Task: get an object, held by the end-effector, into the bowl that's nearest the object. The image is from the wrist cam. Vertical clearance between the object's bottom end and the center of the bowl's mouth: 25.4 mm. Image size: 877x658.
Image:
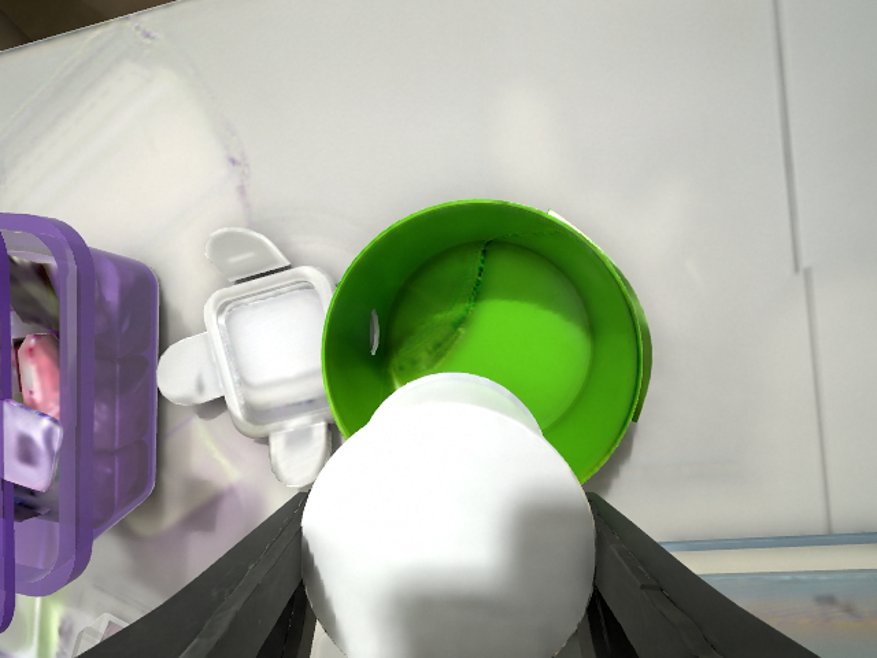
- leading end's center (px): (452,465)
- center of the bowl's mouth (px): (471,362)
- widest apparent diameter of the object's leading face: 188 px
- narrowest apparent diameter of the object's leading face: 185 px
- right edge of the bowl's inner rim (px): (638,366)
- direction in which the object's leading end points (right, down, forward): [0.05, -0.02, 1.00]
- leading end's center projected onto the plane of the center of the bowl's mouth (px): (464,436)
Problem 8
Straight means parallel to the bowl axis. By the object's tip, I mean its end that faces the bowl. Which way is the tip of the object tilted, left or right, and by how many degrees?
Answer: Left, 8 degrees
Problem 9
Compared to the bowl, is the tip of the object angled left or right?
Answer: Left.
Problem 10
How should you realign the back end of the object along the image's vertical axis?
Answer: Tilt it down
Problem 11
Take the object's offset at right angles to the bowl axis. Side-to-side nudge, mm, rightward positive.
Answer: 2.0 mm
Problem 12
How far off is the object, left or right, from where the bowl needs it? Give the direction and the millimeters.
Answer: 2.0 mm left
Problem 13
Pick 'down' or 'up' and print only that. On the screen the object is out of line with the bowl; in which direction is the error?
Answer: down
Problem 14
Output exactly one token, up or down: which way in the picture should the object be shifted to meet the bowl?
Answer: up
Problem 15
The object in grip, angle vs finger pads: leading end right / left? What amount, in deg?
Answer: right, 2°
